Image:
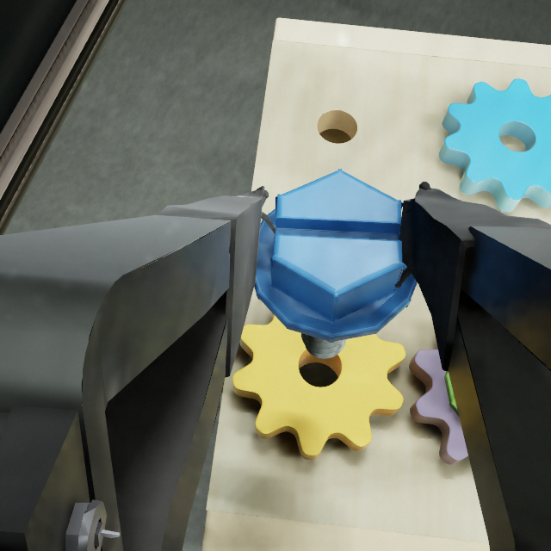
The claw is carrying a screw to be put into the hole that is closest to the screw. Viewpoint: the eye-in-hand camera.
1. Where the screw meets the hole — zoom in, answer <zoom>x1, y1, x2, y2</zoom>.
<zoom>180, 280, 370, 470</zoom>
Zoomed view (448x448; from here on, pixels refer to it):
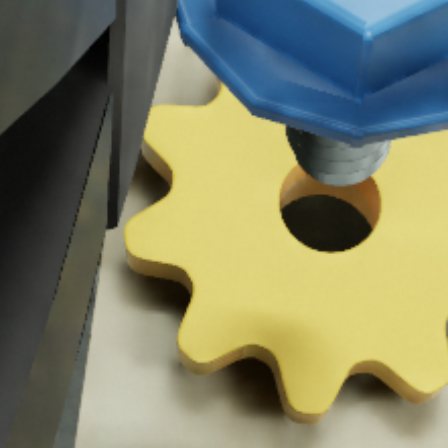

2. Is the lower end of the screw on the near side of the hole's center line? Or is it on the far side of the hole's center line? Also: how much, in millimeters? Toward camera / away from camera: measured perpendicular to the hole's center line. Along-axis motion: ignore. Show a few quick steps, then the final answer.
Bottom at [340, 142], hole at [330, 202]
Gap along the axis ≈ 34.3 mm
Pushed straight in, it lands at [316, 224]
Its miss has a component of 25.2 px to the near side
Scale that way ≈ 7.38 px/mm
Offset = 25.2 / 7.38 = 3.4 mm
Answer: Near side, 3.4 mm

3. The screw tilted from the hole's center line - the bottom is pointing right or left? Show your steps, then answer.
Bottom at [340, 142]
30 mm back along its center line: [356, 31]
If it were straight, that would be at [370, 41]
The difference has a component of 16.0 px left
At about 10.79 px/mm, that's 16.0 / 10.79 = 1.5 mm
Its tail end leans asin(1.5 / 30) = 3° that way, so its bottom points right
Answer: Right
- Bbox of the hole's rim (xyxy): [279, 153, 380, 252]
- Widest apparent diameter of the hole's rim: 102 px
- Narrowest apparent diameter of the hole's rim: 97 px
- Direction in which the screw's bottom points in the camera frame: [0.02, 0.43, 0.90]
